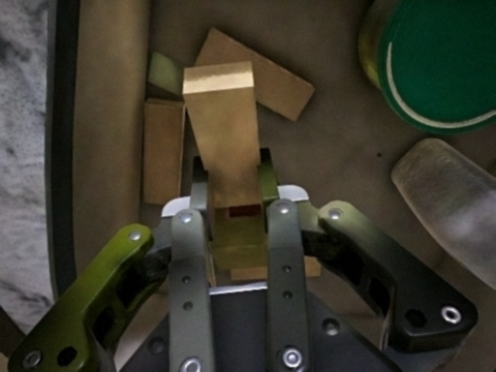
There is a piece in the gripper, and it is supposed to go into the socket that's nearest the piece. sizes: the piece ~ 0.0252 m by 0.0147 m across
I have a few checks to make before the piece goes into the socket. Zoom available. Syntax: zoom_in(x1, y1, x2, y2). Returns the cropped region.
zoom_in(110, 0, 370, 260)
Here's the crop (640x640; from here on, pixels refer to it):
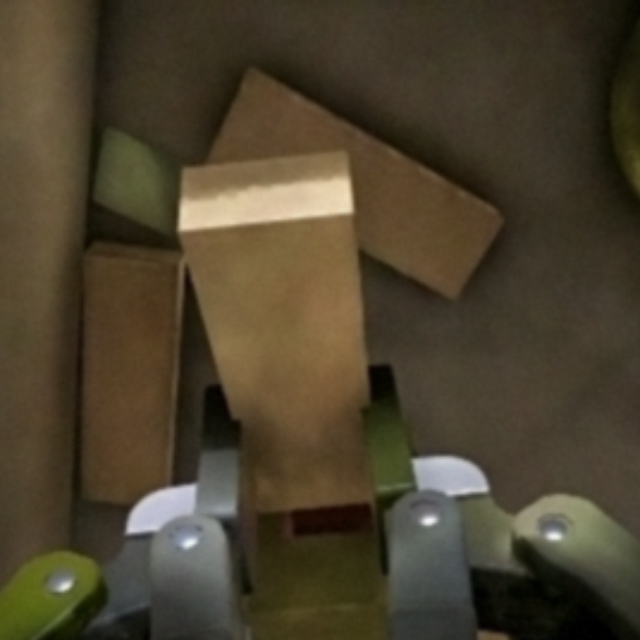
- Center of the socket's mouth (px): (338, 503)
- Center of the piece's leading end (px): (317, 479)
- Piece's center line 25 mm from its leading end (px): (304, 405)
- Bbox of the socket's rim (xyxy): [283, 471, 395, 536]
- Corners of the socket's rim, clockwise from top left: (283, 479), (388, 471), (395, 528), (286, 536)
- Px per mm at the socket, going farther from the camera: 3.7
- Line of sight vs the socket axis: 26°
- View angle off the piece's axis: 35°
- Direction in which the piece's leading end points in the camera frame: [0.08, 0.58, 0.81]
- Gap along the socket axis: 24.4 mm
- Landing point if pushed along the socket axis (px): (323, 527)

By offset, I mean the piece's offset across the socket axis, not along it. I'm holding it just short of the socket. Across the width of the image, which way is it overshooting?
To the left.

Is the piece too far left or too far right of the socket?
left

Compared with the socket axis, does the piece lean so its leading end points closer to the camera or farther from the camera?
Closer

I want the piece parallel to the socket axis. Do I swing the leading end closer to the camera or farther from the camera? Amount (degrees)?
7° farther

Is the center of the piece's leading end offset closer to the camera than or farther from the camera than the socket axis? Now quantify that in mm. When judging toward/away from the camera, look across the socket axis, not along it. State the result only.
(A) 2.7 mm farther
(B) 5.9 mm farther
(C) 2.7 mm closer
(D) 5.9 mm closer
D

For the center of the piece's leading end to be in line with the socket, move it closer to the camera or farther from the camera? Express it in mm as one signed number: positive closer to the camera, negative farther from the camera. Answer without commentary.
-5.9

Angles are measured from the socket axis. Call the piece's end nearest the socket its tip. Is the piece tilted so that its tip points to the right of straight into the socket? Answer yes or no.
yes

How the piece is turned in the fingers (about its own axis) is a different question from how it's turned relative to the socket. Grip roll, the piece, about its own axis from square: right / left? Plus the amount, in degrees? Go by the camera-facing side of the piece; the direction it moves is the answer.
1° left

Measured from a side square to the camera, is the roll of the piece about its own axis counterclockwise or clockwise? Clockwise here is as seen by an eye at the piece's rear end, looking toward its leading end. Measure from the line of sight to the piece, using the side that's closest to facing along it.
Clockwise
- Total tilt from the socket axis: 7°
